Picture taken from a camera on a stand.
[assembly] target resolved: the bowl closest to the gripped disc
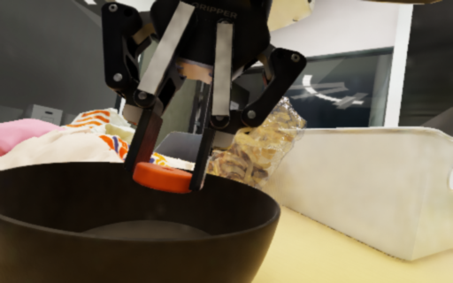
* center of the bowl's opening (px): x=161, y=181
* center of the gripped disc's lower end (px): x=163, y=184
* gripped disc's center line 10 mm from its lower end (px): x=167, y=169
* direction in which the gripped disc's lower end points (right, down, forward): [-0.26, 0.96, -0.11]
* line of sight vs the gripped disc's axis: 79°
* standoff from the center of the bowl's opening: 2.5 mm
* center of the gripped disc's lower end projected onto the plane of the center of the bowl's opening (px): x=162, y=189
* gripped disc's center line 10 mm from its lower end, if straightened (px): x=166, y=169
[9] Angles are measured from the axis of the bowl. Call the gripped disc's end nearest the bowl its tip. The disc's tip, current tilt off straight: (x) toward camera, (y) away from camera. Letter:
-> x
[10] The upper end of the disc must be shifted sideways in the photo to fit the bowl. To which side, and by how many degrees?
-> Left, 7°
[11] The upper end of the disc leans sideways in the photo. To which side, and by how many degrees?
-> Right, 7°
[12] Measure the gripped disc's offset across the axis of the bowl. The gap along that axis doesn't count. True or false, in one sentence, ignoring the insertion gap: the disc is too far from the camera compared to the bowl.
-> False, it is not too far from the camera.
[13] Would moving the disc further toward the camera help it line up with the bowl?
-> No
